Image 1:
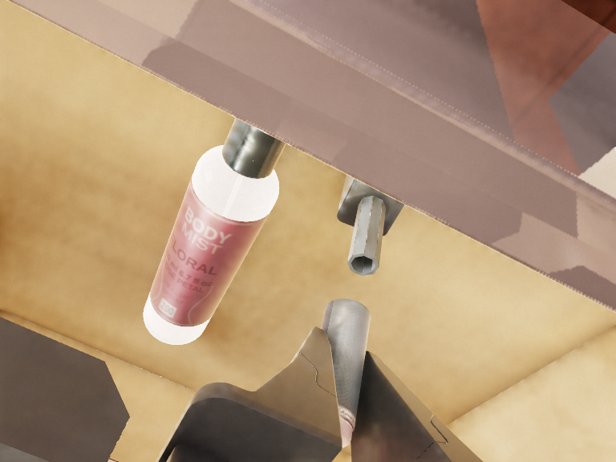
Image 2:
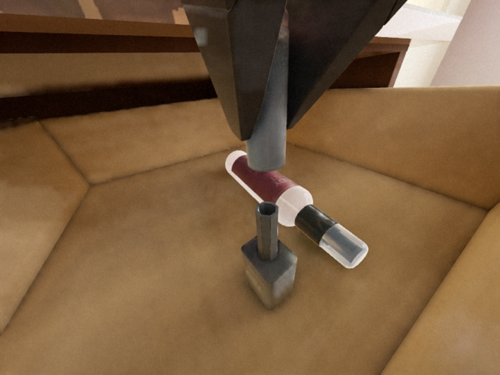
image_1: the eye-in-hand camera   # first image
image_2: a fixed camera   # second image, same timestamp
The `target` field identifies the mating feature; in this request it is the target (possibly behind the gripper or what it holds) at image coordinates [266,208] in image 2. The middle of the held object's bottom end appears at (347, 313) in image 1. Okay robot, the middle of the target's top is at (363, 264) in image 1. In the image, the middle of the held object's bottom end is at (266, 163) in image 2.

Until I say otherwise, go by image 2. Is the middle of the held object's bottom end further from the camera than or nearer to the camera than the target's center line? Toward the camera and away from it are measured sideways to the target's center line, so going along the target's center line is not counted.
further
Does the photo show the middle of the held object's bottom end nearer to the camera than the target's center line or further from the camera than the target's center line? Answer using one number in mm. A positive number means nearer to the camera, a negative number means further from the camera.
-3
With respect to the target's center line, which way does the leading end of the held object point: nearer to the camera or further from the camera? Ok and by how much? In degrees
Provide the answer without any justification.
1° nearer
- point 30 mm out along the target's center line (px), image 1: (354, 322)
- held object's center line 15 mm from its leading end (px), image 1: (341, 347)
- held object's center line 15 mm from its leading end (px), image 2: (265, 129)
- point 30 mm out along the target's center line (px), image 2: (265, 156)
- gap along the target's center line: 25 mm
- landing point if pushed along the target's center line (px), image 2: (267, 204)
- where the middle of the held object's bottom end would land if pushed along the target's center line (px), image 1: (355, 266)
